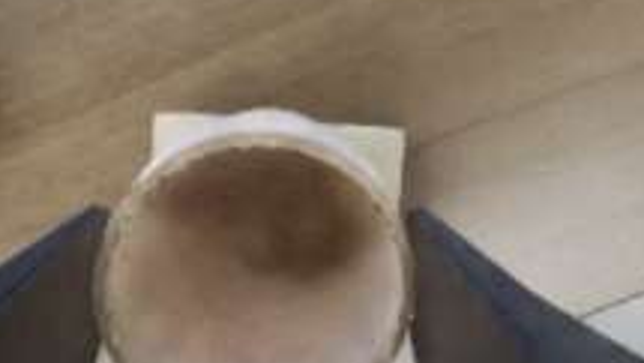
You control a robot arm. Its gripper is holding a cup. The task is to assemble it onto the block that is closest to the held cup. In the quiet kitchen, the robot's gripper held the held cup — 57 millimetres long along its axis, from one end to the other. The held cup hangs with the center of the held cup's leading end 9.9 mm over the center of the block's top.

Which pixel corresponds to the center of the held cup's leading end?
[267, 199]

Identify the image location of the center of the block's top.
[272, 182]

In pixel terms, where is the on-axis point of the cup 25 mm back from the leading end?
[263, 230]

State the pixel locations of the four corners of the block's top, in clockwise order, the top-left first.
[153, 111], [405, 130], [396, 255], [145, 232]

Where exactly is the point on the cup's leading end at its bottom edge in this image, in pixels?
[267, 288]

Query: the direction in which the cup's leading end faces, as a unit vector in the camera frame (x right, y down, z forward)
[-0.05, -0.12, 0.99]

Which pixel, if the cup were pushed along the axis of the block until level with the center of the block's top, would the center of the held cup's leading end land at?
[275, 194]

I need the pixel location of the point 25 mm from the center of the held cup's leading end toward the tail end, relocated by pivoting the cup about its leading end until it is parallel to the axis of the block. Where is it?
[241, 215]

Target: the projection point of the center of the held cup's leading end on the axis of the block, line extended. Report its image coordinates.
[264, 186]

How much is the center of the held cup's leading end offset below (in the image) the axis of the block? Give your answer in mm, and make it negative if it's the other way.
+2.9

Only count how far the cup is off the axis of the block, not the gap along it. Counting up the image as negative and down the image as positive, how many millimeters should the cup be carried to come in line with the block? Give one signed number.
-2.9 mm

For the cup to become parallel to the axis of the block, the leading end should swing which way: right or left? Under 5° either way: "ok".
right

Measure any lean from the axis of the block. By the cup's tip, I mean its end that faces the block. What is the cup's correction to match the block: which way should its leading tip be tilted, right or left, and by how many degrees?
Right, 10 degrees

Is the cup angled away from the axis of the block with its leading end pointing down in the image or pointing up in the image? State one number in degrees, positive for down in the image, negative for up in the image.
-6

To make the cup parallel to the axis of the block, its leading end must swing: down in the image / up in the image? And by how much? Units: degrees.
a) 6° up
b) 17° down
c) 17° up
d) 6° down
d
